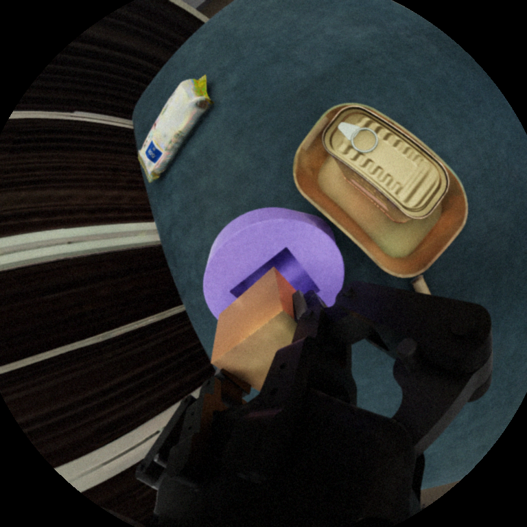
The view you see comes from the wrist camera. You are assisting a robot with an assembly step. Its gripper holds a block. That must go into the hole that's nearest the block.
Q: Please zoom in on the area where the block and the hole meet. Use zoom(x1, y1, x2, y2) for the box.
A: zoom(180, 190, 380, 390)
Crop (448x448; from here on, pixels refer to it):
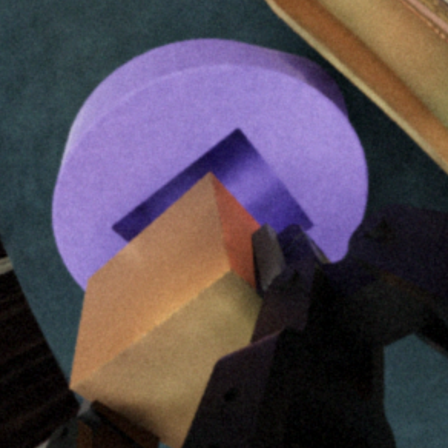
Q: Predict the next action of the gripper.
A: Tilt the block's rear end 9 deg away from the camera, pivoting on its leading end. Turn it 3 deg clockwise, as seen from its rear end. Move the block 10.5 mm right. Then push it straight in.
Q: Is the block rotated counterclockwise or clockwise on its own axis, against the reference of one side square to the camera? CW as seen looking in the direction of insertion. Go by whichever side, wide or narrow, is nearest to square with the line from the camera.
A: Counterclockwise
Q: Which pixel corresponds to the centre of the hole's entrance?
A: (218, 226)
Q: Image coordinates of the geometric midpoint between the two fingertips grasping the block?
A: (205, 317)
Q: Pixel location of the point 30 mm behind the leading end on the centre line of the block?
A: (210, 337)
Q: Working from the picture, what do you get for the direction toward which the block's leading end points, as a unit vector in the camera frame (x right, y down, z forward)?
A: [-0.08, -0.34, 0.94]
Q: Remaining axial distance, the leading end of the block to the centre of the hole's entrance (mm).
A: 22.8 mm
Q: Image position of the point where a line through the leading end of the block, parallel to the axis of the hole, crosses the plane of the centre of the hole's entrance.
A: (190, 234)
